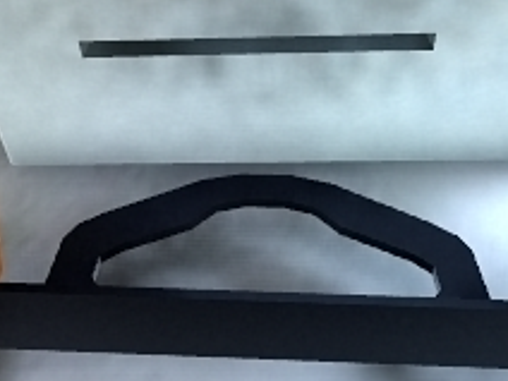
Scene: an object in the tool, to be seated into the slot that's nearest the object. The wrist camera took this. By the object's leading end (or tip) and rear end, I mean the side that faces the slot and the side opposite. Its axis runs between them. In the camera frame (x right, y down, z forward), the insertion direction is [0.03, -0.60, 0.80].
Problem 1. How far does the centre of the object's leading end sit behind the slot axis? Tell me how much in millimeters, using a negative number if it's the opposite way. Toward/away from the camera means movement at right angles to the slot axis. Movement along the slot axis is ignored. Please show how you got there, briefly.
Leading end at (266, 178), slot at (254, 45)
Gap along the axis ≈ 12.8 mm
Pushed straight in, it lands at (266, 120)
Its miss has a component of 74.4 px away from the viewer
Scale that way ≈ 5.29 px/mm
Offset = 74.4 / 5.29 = 14.1 mm
So: 14.1
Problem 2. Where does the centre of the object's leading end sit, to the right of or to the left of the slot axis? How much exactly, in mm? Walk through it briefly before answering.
Leading end at (266, 178), slot at (254, 45)
Gap along the axis ≈ 12.8 mm
Pushed straight in, it lands at (266, 120)
Its miss has a component of 12.7 px to the right
Scale that way ≈ 6.57 px/mm
Offset = 12.7 / 6.57 = 1.9 mm
So: 1.9 mm right
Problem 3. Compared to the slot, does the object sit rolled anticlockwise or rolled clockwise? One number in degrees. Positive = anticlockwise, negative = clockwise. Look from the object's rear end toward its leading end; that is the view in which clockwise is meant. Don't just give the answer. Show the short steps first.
Across its leading end, its midline runs from (202, 176) to (329, 179)
Matched to the slot, that would run from (203, 178) to (329, 177)
So it's rolled about 2° clockwise
So: -2
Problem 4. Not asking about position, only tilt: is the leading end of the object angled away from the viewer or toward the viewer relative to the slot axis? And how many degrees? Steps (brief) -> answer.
If it were straight, the object would be seen about 45° from end-on
It's seen about 41° from end-on
Its rear end leans 45 - 41 = 4° toward the viewer, so its leading end points away from the viewer
So: 4 deg away
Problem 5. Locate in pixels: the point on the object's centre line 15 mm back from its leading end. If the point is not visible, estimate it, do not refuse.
(264, 260)
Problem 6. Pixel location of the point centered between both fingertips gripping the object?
(264, 234)
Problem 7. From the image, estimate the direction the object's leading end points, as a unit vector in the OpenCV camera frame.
[0.05, -0.53, 0.85]
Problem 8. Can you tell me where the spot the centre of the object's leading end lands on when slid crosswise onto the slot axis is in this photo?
(252, 99)
